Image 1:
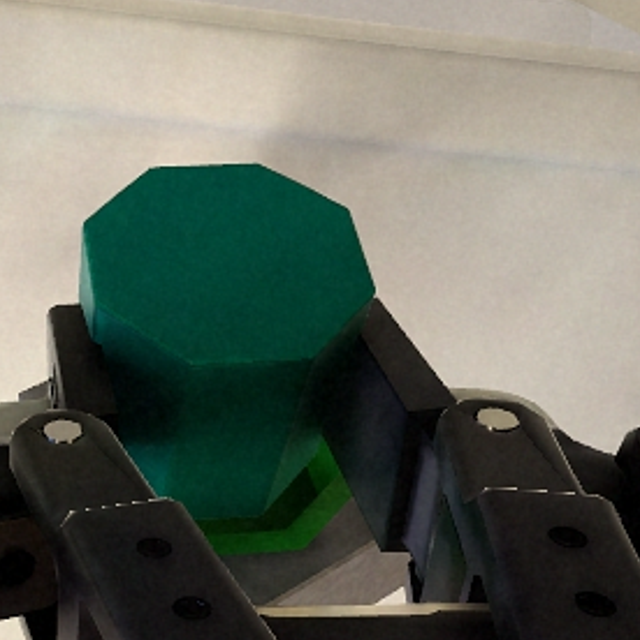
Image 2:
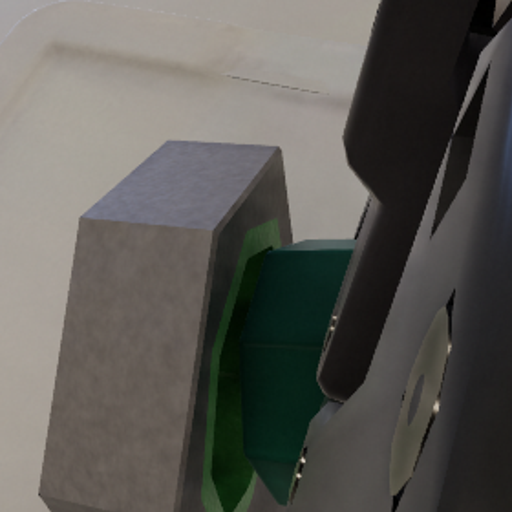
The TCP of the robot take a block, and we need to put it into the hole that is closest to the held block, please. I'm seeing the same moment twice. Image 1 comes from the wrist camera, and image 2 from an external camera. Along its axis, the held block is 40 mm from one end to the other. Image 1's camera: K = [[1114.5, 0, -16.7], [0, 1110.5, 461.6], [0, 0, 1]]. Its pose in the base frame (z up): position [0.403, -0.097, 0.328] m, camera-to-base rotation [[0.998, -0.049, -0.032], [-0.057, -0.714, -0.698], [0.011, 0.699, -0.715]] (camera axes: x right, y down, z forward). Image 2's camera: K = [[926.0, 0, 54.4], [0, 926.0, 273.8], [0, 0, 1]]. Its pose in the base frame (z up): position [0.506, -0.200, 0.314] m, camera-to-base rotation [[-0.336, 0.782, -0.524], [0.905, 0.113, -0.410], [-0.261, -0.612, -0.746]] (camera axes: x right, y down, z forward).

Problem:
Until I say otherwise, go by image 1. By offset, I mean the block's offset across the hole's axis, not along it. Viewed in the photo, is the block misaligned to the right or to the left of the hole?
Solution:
Left
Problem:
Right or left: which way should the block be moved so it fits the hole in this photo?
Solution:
right
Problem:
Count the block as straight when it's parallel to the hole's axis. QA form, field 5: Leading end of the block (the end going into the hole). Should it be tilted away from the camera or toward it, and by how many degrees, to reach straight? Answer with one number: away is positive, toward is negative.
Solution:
-11°
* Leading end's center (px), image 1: (190,424)
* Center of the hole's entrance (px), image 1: (208,446)
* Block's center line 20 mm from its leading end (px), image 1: (207,346)
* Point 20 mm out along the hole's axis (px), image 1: (219,354)
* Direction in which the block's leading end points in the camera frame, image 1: [0.03, 0.56, 0.83]
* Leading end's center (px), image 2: (287,367)
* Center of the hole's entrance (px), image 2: (250,379)
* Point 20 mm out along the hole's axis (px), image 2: (390,401)
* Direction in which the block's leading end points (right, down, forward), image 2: [-0.83, -0.01, 0.56]
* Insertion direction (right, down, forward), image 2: [-0.90, -0.11, 0.41]
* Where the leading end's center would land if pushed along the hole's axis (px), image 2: (255,363)
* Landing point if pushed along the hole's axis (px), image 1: (188,445)
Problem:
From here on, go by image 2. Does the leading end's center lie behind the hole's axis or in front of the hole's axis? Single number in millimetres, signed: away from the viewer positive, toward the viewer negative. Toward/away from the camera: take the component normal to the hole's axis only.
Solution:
+2.2
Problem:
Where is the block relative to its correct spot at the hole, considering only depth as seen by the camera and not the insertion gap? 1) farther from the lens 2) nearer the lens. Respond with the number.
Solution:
1
